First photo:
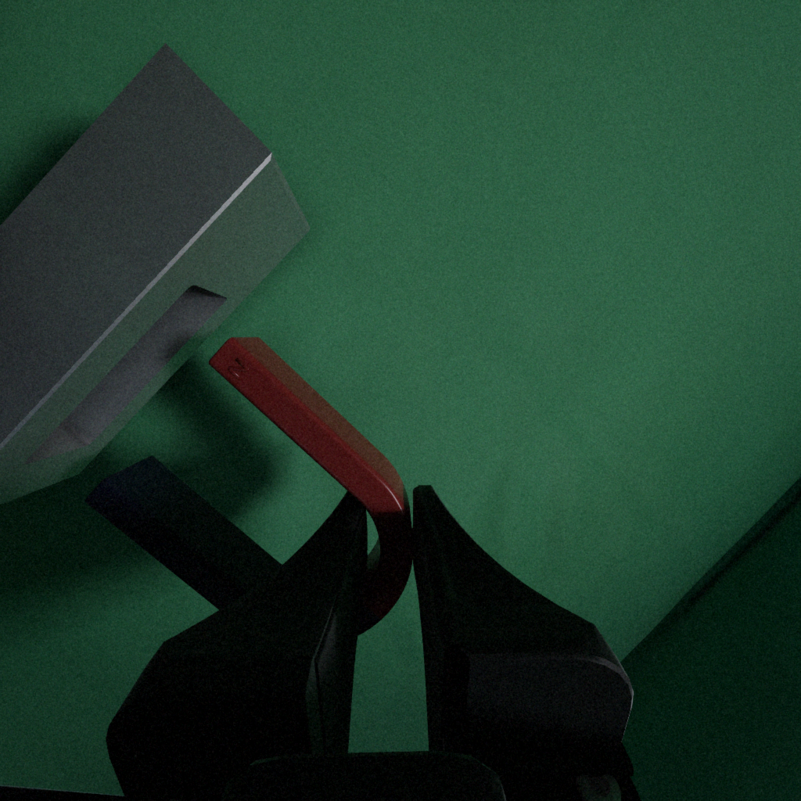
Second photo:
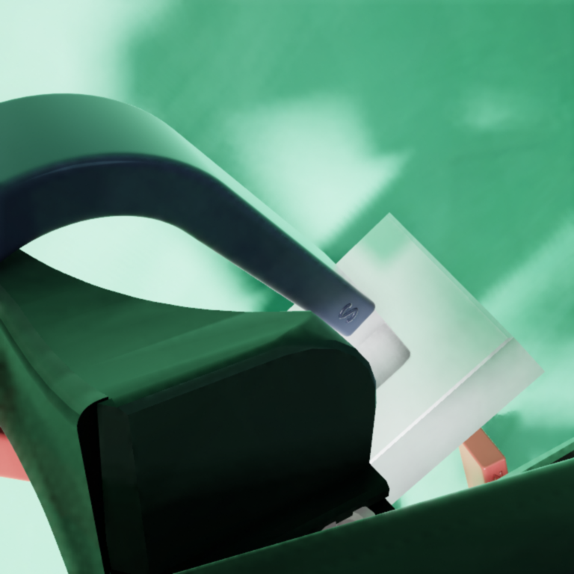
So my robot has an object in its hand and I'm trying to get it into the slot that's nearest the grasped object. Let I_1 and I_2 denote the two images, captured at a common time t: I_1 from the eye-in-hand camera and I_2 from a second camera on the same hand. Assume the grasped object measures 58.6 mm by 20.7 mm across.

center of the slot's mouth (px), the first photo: (134, 374)
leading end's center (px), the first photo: (175, 412)
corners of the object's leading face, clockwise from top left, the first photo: (229, 336), (259, 336), (133, 472), (78, 500)
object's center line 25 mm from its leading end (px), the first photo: (244, 473)
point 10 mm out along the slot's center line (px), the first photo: (164, 400)
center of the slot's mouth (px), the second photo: (289, 410)
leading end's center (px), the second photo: (257, 379)
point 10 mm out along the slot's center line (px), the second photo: (265, 400)
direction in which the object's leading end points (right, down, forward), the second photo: [0.52, 0.36, 0.77]
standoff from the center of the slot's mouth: 13.1 mm
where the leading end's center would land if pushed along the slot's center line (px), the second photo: (289, 393)
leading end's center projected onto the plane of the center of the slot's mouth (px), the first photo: (137, 379)
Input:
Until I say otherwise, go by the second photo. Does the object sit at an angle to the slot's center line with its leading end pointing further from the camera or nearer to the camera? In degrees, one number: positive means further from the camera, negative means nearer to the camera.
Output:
-0.1
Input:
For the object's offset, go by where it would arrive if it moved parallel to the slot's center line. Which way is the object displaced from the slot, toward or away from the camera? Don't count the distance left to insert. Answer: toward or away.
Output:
away
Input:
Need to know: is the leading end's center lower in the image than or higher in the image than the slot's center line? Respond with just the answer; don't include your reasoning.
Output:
higher
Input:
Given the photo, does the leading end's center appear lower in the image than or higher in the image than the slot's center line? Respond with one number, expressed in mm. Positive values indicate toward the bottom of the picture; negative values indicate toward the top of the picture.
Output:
-3.6
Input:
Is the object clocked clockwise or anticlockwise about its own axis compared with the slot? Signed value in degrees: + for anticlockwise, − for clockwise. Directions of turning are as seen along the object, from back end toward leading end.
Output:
+3.9
